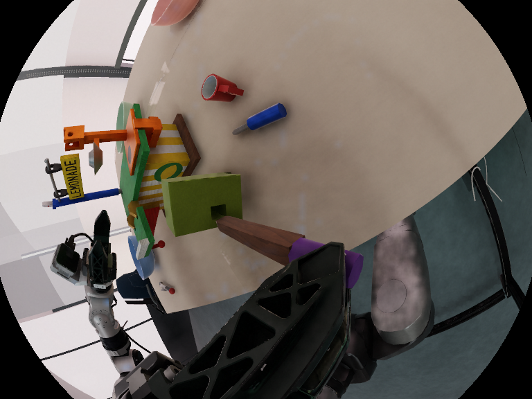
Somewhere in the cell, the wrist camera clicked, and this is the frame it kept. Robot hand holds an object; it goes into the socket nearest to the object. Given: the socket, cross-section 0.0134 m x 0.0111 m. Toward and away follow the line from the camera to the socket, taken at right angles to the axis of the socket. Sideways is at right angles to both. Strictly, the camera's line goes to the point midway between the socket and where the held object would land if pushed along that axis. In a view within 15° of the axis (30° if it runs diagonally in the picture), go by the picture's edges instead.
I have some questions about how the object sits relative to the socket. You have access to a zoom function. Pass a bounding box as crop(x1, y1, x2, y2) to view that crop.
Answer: crop(180, 160, 280, 260)
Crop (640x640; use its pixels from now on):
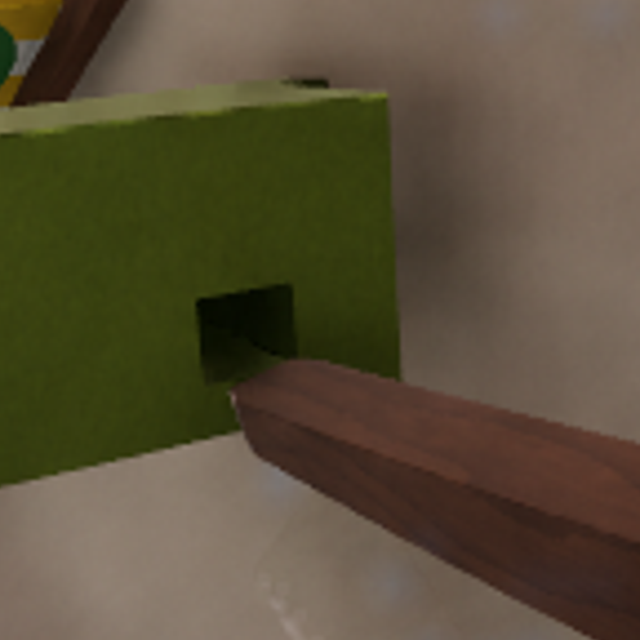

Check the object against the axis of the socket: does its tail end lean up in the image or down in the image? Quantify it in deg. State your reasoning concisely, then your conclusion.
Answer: Leading end at [266, 398]
50 mm back along its center line: [546, 512]
If it were straight, that would be at [527, 537]
The difference has a component of 31.1 px up in the image
At about 11.53 px/mm, that's 31.1 / 11.53 = 2.7 mm
Its tail end leans asin(2.7 / 50) = 3° that way, so its leading end points down in the image
So: Up, 3 degrees

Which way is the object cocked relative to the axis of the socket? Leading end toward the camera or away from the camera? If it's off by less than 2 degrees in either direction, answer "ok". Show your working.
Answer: Leading end at [266, 398]
50 mm back along its center line: [546, 512]
If it were straight, that would be at [527, 537]
The difference has a component of 7.2 px away from the camera
At about 8.33 px/mm, that's 7.2 / 8.33 = 0.9 mm
Its tail end leans asin(0.9 / 50) = 1° that way, so its leading end points toward the camera
So: ok

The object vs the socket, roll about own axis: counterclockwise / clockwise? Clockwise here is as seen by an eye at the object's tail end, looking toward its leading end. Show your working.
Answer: Across its leading end, its midline runs from [259, 372] to [274, 423]
Matched to the socket, that would run from [264, 370] to [269, 425]
So it's rolled about 12° counterclockwise
So: Counterclockwise

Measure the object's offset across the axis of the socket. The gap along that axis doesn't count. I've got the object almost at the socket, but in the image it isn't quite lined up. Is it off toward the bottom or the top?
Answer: bottom

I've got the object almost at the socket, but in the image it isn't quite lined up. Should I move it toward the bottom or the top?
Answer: top
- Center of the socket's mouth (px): [248, 333]
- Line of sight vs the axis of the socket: 28 degrees
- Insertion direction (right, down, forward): [-0.63, -0.15, 0.76]
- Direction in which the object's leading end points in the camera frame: [-0.66, -0.11, 0.74]
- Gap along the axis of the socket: 10.1 mm
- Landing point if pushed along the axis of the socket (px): [231, 378]
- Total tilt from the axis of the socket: 3 degrees
